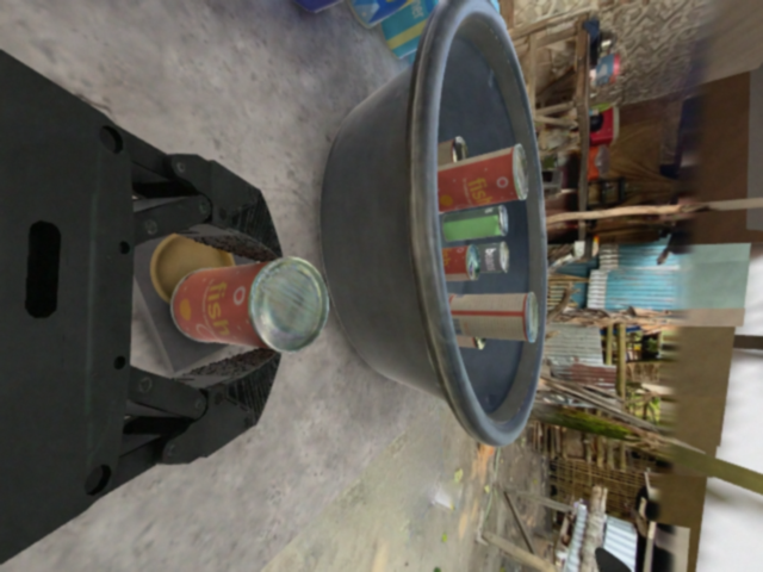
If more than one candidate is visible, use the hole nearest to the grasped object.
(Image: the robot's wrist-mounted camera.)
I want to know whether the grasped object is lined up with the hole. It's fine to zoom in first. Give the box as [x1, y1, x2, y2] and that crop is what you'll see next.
[120, 200, 350, 430]
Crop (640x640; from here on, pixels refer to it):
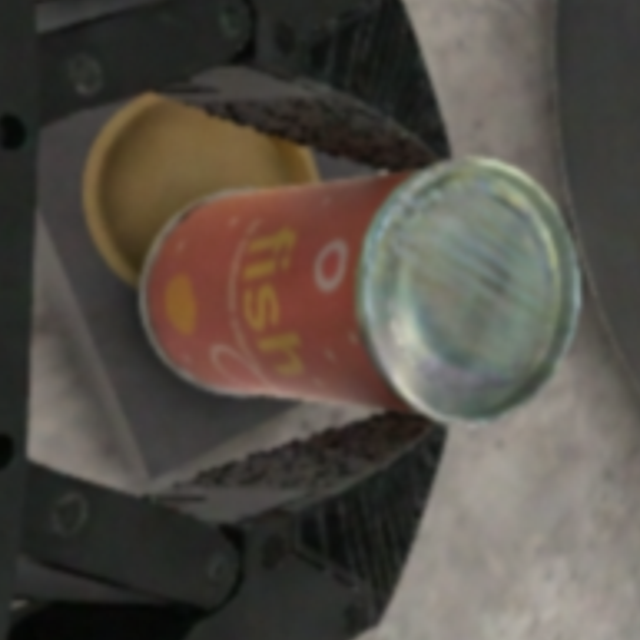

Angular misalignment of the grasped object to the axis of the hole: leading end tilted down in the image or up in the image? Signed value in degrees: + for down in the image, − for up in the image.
0

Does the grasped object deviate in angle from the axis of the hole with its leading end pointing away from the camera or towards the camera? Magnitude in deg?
1° away

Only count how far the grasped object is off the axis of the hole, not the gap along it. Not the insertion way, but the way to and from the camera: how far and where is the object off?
3.7 mm too far from the camera

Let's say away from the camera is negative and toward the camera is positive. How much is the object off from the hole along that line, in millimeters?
-3.7 mm
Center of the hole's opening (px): (215, 197)
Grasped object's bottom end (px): (252, 291)
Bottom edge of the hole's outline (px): (221, 301)
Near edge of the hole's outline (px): (96, 198)
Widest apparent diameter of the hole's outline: 220 px
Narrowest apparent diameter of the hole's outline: 205 px
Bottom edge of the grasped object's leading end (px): (258, 393)
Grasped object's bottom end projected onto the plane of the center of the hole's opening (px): (236, 291)
